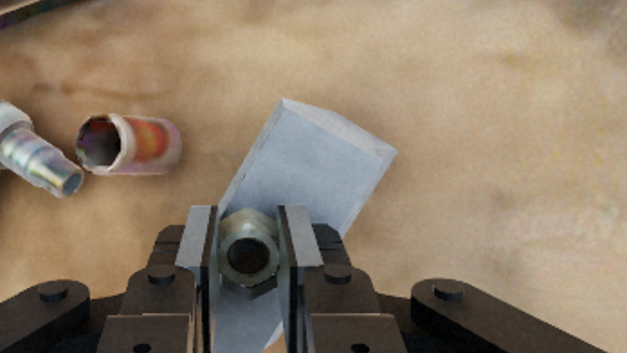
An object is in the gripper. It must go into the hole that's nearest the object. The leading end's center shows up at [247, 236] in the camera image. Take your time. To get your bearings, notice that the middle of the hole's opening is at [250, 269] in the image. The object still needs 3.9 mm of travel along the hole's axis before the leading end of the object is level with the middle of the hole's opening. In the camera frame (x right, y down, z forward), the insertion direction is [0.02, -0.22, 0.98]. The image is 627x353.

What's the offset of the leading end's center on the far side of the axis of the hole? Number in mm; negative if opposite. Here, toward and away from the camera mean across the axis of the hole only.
-10.8
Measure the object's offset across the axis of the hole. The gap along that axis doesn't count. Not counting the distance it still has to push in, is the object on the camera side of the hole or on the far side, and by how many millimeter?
On the camera side, 10.8 mm.
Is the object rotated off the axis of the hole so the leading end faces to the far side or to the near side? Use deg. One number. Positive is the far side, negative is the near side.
-4
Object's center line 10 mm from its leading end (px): [248, 255]
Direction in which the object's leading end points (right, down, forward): [0.02, -0.28, 0.96]
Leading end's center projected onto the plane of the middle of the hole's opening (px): [247, 230]
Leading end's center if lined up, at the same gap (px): [250, 276]
